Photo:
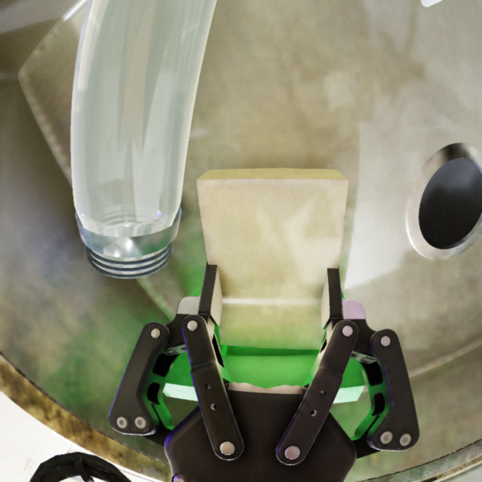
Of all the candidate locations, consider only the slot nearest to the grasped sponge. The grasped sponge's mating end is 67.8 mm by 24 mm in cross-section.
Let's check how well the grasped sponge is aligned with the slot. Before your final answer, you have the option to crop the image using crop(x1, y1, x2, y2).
crop(140, 90, 420, 370)
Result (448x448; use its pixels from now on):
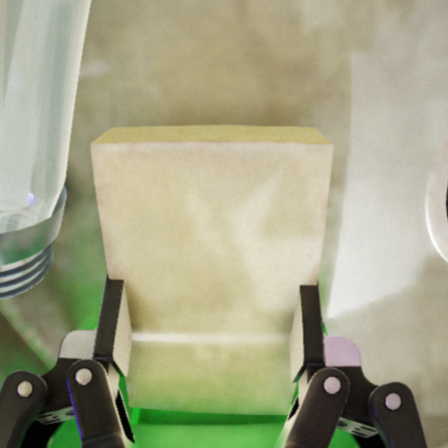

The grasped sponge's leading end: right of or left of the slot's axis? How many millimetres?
left, 1 mm

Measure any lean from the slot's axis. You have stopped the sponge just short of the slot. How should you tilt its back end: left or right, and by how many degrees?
Left, 4°

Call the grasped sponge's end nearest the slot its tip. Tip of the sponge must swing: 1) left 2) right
2

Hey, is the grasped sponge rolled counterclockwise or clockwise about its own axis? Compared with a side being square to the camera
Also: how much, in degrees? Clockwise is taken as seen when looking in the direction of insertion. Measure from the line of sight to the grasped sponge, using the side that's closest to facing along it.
clockwise, 1°

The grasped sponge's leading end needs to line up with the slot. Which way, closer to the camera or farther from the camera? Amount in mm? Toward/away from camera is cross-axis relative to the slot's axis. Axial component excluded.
0 mm

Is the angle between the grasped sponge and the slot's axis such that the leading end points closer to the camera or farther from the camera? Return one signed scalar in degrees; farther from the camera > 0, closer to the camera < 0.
-3

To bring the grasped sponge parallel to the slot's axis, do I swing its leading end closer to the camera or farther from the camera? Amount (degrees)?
farther, 3°

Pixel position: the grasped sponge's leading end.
[210, 393]

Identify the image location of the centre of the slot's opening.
[212, 400]

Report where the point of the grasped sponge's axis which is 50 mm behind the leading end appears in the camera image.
[212, 301]

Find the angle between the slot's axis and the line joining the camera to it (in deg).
38°

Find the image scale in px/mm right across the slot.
2.2

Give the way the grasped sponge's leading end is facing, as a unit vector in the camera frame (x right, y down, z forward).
[0.05, 0.89, 0.44]

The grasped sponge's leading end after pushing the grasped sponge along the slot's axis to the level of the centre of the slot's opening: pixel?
[210, 401]
